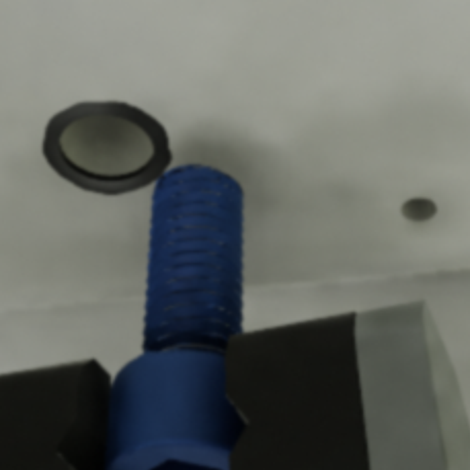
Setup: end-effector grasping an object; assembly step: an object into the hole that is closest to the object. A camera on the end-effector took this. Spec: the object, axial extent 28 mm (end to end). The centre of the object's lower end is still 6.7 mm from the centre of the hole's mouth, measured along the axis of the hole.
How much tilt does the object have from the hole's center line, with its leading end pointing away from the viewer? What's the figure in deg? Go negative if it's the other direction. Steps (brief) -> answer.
If it were straight, the object would be seen about 48° from end-on
It's seen about 52° from end-on
Its rear end leans 52 - 48 = 4° away from the viewer, so its leading end points toward the viewer
So: -4
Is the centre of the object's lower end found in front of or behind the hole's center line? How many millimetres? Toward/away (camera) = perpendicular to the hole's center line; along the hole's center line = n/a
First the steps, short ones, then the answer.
Leading end at [197, 190], hole at [106, 148]
Gap along the axis ≈ 6.7 mm
Pushed straight in, it lands at [200, 137]
Its miss has a component of 20.6 px toward the viewer
Scale that way ≈ 7.31 px/mm
Offset = 20.6 / 7.31 = 2.8 mm
So: in front, 2.8 mm
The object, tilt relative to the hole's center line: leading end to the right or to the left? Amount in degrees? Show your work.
Leading end at [197, 190]
20 mm back along its center line: [191, 388]
If it were straight, that would be at [187, 379]
The difference has a component of 4.3 px to the right
At about 12.7 px/mm, that's 4.3 / 12.7 = 0.3 mm
Its rear end leans asin(0.3 / 20) = 1° that way, so its leading end points to the left
So: left, 1°
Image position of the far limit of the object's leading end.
[194, 217]
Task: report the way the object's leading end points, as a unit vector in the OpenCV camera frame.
[0.10, -0.70, 0.70]
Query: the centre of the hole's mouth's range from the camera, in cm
12.5 cm
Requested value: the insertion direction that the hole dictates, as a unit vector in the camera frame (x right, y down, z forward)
[0.11, -0.66, 0.75]
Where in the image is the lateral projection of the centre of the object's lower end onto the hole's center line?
[99, 201]
